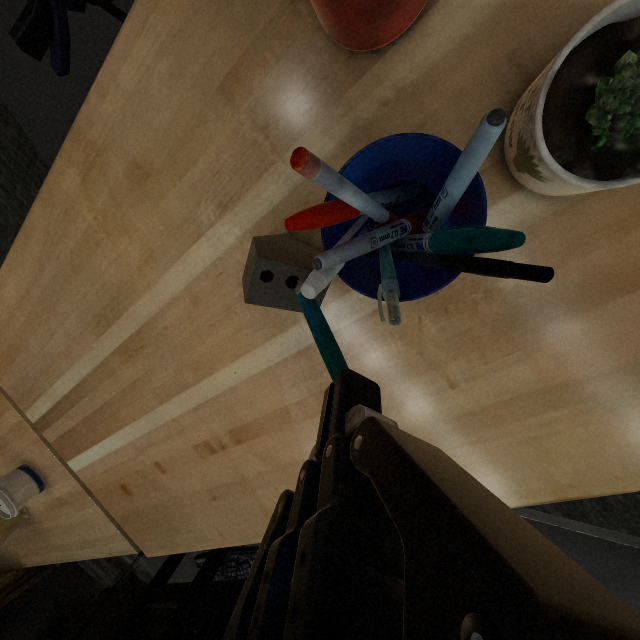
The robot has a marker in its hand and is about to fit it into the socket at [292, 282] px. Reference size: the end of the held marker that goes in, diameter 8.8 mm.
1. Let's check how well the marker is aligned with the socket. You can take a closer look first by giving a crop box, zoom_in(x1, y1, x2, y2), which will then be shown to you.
zoom_in(250, 240, 350, 340)
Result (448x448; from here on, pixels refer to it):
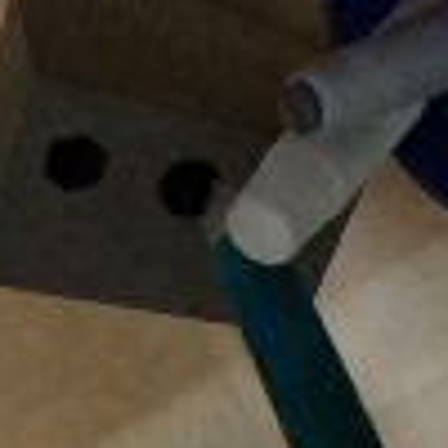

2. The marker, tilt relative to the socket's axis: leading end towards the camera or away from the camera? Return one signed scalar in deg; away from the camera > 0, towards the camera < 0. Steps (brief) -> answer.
Leading end at (214, 181)
30 mm back along its center line: (280, 326)
If it were straight, that would be at (263, 291)
The difference has a component of 43.6 px away from the camera
At about 5.95 px/mm, that's 43.6 / 5.95 = 7.3 mm
Its back end leans asin(7.3 / 30) = 14° that way, so its leading end points towards the camera
Answer: -14

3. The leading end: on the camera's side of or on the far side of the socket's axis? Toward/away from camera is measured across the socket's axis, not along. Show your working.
Leading end at (214, 181), socket at (191, 188)
Gap along the axis ≈ 10.5 mm
Pushed straight in, it lands at (200, 149)
Its miss has a component of 32.8 px towards the camera
Scale that way ≈ 5.56 px/mm
Offset = 32.8 / 5.56 = 5.9 mm
Answer: Camera's side

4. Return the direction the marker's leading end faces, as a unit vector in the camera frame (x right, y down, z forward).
[-0.35, -0.74, 0.58]

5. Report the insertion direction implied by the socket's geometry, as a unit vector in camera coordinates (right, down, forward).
[-0.28, -0.59, 0.76]

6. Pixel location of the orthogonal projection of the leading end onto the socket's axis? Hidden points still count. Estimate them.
(205, 222)
